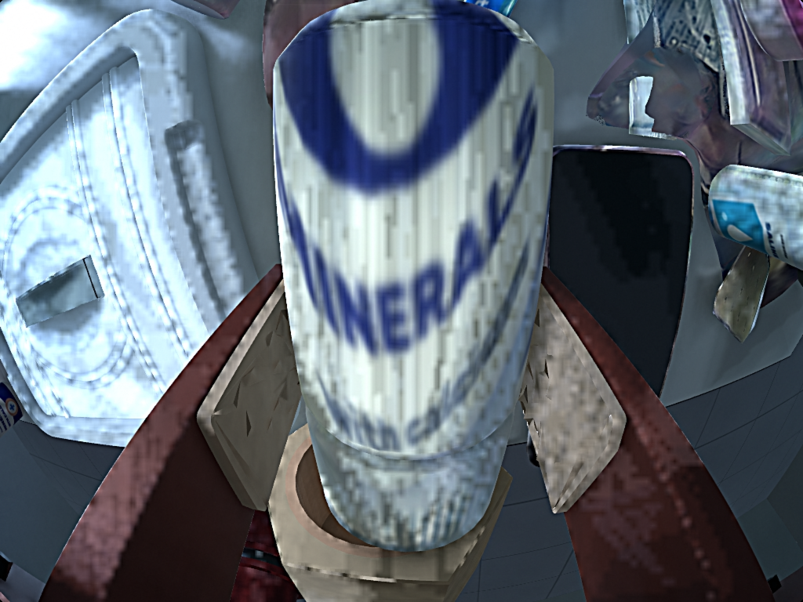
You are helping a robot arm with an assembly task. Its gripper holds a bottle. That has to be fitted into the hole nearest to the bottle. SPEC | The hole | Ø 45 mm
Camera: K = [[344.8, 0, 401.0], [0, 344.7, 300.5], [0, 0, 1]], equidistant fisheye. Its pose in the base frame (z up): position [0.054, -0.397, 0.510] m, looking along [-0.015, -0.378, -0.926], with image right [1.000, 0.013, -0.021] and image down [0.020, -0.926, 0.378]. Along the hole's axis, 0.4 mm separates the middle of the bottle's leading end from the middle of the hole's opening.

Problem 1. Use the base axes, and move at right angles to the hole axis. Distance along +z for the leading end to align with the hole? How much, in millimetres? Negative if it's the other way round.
-3.4
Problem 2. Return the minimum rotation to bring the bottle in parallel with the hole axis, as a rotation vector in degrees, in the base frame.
[0, 0, -1]
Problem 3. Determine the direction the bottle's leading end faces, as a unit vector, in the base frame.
[0.01, -1.00, -0.01]
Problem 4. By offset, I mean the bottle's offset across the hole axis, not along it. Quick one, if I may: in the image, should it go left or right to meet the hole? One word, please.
left
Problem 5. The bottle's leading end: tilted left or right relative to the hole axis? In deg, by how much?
right, 1°
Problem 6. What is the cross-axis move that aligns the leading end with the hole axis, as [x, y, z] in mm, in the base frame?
[-7.3, 0.0, -3.4]
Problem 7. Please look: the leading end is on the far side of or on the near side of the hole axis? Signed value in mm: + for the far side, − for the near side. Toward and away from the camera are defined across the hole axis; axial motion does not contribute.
-3.6
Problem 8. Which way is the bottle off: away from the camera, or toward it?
toward
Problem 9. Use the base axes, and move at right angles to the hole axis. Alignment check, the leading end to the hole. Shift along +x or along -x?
-x
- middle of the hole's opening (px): (380,473)
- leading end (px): (408,482)
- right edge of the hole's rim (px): (465,471)
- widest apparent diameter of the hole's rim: 170 px
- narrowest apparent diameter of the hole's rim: 128 px
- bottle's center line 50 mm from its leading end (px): (411,301)
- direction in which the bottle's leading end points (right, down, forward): [0.00, 0.92, 0.39]
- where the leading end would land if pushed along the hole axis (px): (408,483)
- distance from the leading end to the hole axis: 8.1 mm
